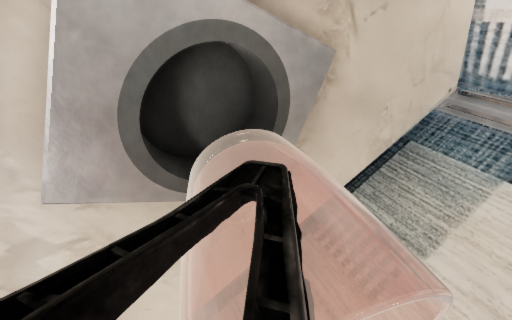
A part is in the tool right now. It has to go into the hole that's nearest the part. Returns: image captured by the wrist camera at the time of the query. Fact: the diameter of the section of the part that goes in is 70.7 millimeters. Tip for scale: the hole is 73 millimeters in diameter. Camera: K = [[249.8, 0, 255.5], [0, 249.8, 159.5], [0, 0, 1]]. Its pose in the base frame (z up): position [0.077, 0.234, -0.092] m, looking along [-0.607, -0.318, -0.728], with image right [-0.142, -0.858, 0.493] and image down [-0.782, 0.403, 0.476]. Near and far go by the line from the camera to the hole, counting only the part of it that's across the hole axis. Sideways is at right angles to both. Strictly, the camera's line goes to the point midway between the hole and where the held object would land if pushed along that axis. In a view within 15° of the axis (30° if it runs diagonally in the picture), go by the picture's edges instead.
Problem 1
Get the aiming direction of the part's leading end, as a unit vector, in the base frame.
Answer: [0.05, -0.22, -0.97]

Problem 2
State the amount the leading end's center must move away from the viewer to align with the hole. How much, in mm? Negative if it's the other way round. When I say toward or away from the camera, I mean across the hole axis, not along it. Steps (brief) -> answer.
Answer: Leading end at (244, 174), hole at (217, 120)
Gap along the axis ≈ 8.7 mm
Pushed straight in, it lands at (237, 166)
Its miss has a component of 46.9 px away from the viewer
Scale that way ≈ 1.47 px/mm
Offset = 46.9 / 1.47 = 31.9 mm
Answer: -31.9

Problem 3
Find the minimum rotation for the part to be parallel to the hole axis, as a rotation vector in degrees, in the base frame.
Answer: [13, 3, 0]

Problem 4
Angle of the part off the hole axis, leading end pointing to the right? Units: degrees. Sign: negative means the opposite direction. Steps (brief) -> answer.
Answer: Leading end at (244, 174)
10 mm back along its center line: (249, 186)
If it were straight, that would be at (252, 184)
The difference has a component of 4.1 px to the left
At about 1.86 px/mm, that's 4.1 / 1.86 = 2.2 mm
Its back end leans asin(2.2 / 10) = 13° that way, so its leading end points to the right
Answer: 13

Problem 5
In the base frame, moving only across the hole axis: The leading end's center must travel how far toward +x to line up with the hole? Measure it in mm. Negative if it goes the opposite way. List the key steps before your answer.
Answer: Move to the right ≈ 9.8 mm, along [0.41, -0.91, 0.00]
Move away from the viewer ≈ -31.9 mm, along [-0.91, -0.41, 0.00]
x: 9.8 × 0.41 + -31.9 × -0.91 = 33.0 mm
Answer: 33.0
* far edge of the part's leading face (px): (268, 199)
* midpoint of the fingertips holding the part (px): (285, 240)
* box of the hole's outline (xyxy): [139, 41, 277, 181]
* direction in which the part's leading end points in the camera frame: [-0.30, -0.59, 0.75]
